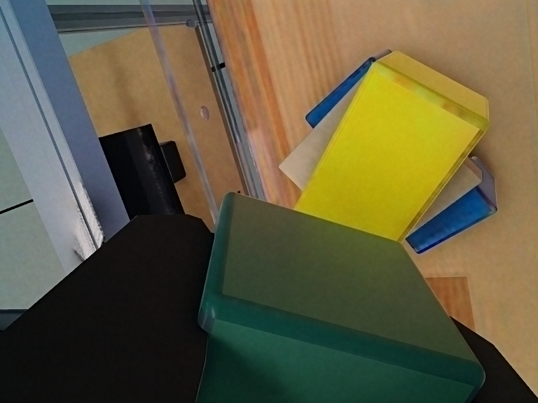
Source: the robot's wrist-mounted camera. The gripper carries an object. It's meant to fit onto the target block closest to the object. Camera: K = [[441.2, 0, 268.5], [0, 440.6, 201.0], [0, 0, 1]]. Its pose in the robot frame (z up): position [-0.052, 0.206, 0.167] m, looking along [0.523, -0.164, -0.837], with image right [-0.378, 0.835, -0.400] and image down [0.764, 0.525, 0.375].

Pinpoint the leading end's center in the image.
(287, 289)
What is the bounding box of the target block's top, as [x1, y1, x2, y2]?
[267, 59, 492, 310]
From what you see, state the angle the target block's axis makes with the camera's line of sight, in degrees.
26°
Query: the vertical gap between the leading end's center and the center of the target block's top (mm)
42.6 mm
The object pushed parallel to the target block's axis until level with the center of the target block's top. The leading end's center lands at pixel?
(349, 196)
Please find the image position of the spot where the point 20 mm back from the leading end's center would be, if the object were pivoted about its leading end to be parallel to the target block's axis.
(230, 373)
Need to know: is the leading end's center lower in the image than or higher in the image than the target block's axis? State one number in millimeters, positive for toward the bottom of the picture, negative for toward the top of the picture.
-0.4
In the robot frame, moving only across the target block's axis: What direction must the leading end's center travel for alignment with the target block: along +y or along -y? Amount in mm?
+y, 2.9 mm
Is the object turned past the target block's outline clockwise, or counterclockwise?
counterclockwise
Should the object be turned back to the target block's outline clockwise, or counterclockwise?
clockwise
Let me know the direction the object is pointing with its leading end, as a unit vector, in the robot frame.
[0.21, -0.36, -0.91]
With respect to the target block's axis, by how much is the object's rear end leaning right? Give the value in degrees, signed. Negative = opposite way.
25
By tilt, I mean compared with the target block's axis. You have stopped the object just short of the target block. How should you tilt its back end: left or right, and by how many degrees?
Left, 25°
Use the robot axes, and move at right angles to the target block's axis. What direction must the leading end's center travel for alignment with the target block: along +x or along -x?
-x
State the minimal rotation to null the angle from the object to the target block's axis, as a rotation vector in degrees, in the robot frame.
[22, 12, 0]
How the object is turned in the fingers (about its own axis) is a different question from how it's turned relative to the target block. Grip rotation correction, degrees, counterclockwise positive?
-3°
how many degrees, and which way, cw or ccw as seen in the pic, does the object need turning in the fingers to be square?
3° cw
